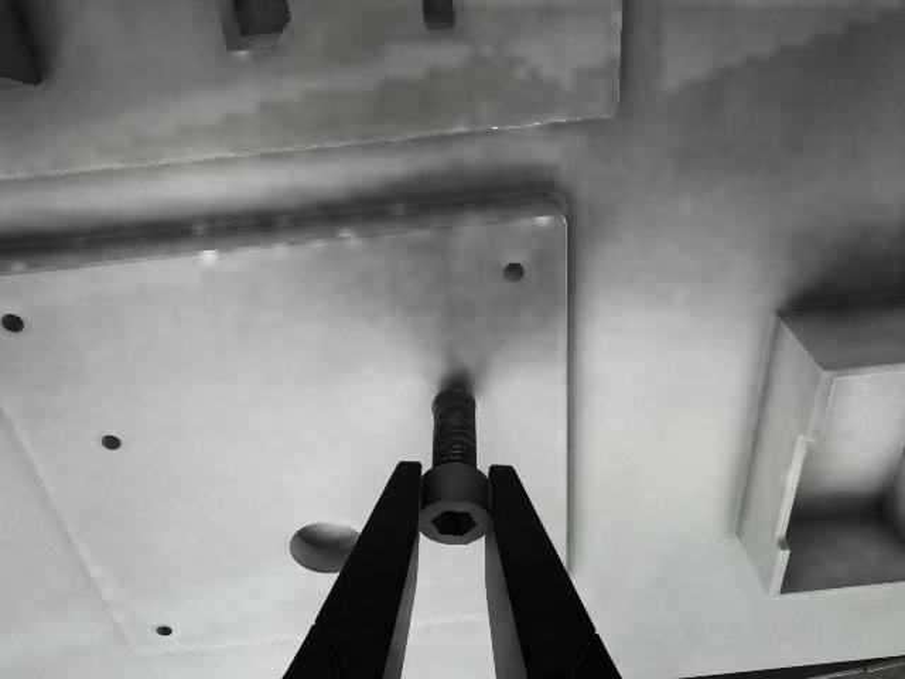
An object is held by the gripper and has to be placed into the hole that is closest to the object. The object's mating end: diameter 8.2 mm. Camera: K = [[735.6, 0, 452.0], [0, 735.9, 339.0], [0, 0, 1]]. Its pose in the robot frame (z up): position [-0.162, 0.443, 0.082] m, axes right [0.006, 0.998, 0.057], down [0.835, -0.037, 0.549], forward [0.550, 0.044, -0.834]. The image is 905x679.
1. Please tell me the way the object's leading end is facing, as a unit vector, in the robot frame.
[-0.11, 0.07, -0.99]
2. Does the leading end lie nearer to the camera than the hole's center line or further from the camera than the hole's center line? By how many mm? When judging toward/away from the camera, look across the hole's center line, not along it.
Nearer, 1.9 mm
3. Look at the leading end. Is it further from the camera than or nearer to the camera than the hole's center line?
Nearer
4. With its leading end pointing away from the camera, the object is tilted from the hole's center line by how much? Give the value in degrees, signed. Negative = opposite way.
-5.9
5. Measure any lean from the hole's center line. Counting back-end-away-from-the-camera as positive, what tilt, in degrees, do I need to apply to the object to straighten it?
-5.9 degrees
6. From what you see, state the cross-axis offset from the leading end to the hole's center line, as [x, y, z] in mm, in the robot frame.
[2.0, -0.1, 0.0]
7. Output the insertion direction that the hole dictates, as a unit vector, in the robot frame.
[0.00, 0.00, -1.00]
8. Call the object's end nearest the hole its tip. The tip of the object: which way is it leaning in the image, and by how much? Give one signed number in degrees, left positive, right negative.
-4.2°
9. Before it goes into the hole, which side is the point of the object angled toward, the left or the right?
It's angled toward the right.
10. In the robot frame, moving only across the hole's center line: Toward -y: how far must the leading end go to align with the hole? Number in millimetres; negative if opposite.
0.1
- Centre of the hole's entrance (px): [454, 406]
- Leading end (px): [454, 404]
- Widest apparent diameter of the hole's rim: 44 px
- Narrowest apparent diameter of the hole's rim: 34 px
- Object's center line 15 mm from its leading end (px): [454, 462]
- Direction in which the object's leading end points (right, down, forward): [0.01, -0.64, 0.77]
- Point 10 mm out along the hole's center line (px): [457, 439]
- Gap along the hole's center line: 1.8 mm
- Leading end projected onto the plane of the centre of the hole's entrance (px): [454, 399]
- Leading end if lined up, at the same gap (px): [454, 412]
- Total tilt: 7.2°
